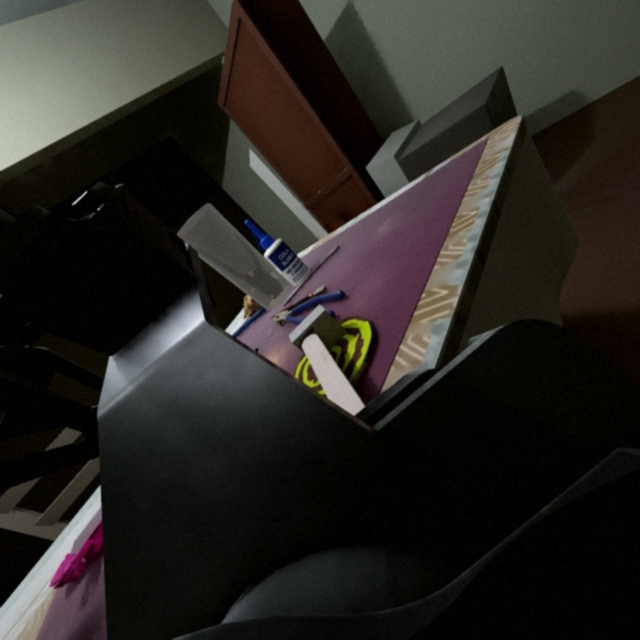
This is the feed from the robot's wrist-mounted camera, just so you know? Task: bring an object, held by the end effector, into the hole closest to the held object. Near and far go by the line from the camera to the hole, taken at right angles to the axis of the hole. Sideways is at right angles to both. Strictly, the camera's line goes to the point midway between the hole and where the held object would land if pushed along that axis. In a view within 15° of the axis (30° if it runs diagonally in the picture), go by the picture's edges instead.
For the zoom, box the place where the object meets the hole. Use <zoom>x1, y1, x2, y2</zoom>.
<zoom>250, 290, 350, 390</zoom>
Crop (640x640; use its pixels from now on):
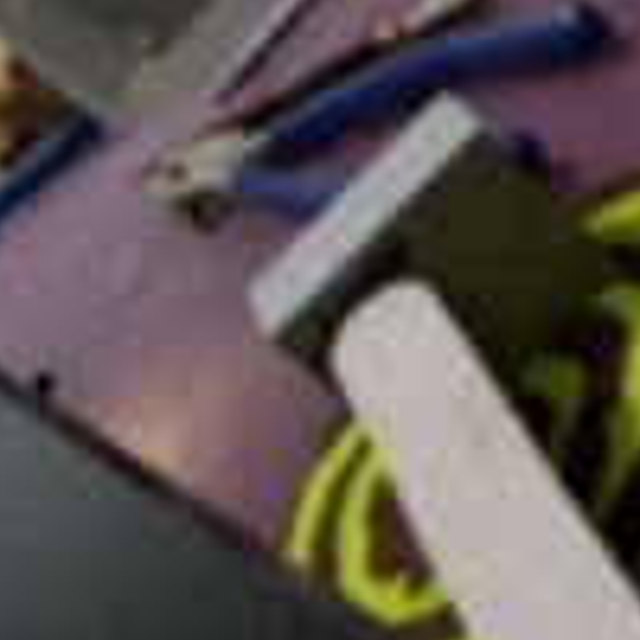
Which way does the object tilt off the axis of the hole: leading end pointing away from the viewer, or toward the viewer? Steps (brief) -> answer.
If it were straight, the object would be seen about 26° from end-on
It's seen about 33° from end-on
Its tail end leans 33 - 26 = 7° away from the viewer, so its leading end points toward the viewer
Answer: toward
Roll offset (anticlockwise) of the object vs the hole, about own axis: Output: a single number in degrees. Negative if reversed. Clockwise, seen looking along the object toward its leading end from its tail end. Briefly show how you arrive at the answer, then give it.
Across its leading end, its midline runs from [347, 330] to [397, 288]
Matched to the hole, that would run from [349, 332] to [395, 286]
So it's rolled about 5° clockwise
Answer: -5
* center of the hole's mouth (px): [364, 292]
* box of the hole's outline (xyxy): [307, 236, 420, 347]
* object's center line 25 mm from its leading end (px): [418, 389]
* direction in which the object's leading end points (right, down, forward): [-0.32, -0.41, 0.86]
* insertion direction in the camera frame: [-0.26, -0.31, 0.91]
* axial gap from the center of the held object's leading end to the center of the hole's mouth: 2.3 mm
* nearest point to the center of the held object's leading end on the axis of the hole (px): [367, 297]
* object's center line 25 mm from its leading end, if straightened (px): [409, 373]
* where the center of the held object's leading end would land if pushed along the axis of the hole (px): [369, 304]
